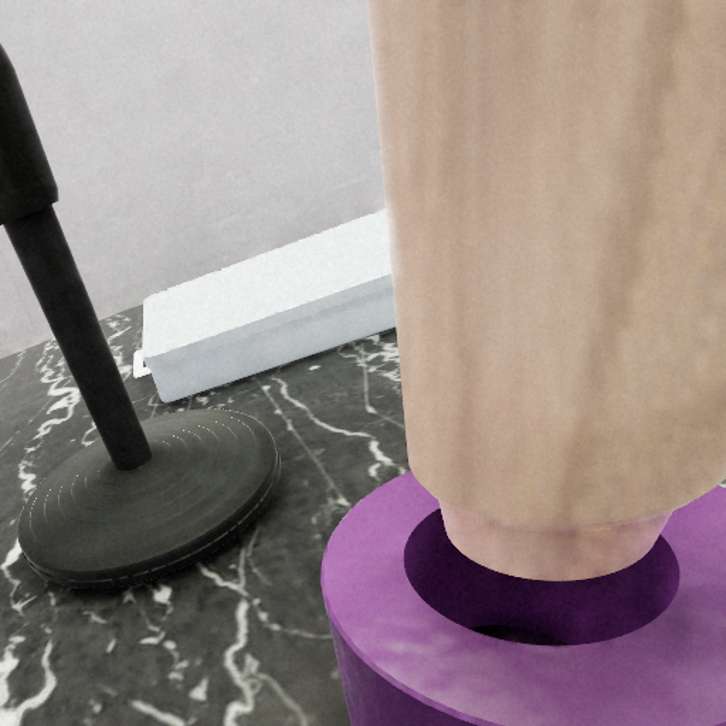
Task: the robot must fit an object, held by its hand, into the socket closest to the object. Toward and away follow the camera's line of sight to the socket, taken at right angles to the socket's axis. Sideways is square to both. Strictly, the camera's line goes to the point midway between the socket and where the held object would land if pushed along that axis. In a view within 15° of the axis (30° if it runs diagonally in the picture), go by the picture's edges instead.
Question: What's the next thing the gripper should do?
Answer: Move the object 1.3 mm left and 2.3 mm away from the camera. Then guide it straight in.
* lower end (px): (541, 526)
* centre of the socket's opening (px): (526, 555)
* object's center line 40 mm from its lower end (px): (585, 153)
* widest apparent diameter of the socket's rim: 276 px
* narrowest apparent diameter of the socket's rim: 155 px
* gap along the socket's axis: 7.5 mm
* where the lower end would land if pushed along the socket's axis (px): (535, 568)
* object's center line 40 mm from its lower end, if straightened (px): (590, 154)
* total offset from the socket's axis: 2.7 mm
